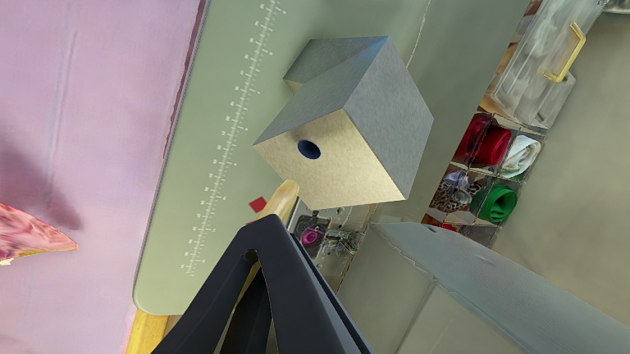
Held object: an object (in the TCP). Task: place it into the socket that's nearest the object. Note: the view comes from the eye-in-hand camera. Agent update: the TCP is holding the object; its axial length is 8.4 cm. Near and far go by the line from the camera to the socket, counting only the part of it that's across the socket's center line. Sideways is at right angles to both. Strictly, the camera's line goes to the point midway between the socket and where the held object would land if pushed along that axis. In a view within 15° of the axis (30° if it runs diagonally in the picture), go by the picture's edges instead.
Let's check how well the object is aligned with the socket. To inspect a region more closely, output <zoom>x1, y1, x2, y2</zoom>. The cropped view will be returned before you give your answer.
<zoom>240, 130, 340, 230</zoom>
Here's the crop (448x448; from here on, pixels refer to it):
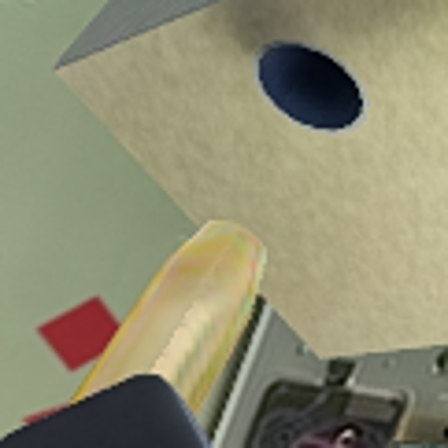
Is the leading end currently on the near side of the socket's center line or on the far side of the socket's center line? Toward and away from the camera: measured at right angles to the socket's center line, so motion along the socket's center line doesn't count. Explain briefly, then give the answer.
Leading end at (240, 235), socket at (309, 88)
Gap along the axis ≈ 14.6 mm
Pushed straight in, it lands at (312, 124)
Its miss has a component of 28.8 px to the far side
Scale that way ≈ 6.63 px/mm
Offset = 28.8 / 6.63 = 4.3 mm
Answer: far side
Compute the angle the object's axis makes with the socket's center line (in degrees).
3°
